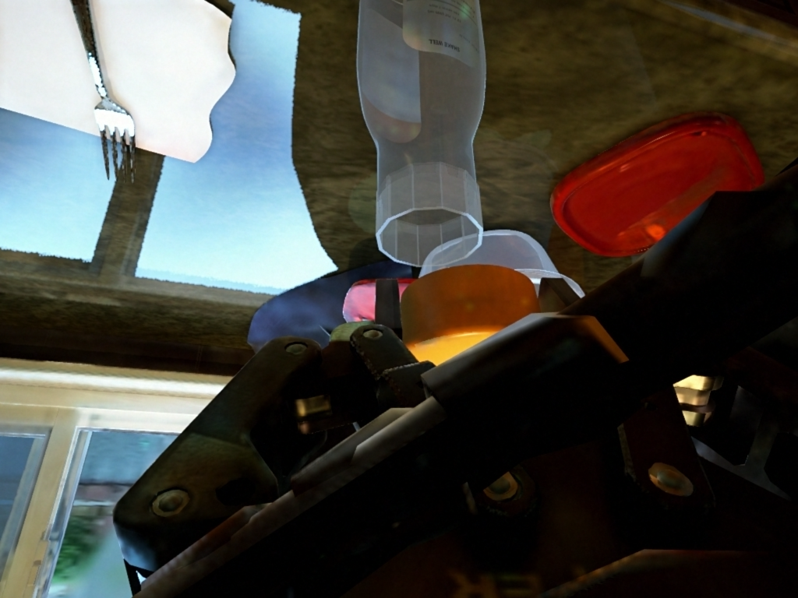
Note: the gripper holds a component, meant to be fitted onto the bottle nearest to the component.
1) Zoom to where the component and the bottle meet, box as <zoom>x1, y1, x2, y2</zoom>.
<zoom>340, 140, 610, 410</zoom>
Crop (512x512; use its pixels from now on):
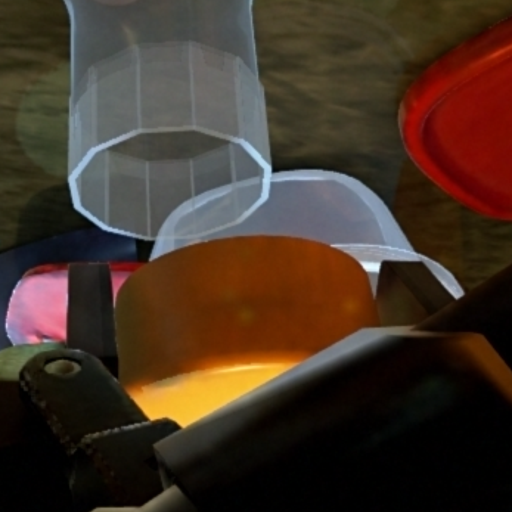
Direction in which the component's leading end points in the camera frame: [-0.03, -0.89, 0.45]

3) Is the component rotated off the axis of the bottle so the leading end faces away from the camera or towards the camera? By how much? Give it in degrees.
0°
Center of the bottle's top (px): x=170, y=187
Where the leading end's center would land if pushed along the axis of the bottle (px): x=230, y=163

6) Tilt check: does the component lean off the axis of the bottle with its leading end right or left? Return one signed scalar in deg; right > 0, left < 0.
-1
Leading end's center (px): x=240, y=299

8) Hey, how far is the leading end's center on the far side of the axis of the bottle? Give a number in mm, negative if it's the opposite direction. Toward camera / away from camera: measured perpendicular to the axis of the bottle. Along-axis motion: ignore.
-6.9
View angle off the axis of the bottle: 56°
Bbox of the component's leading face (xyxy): [115, 234, 369, 350]
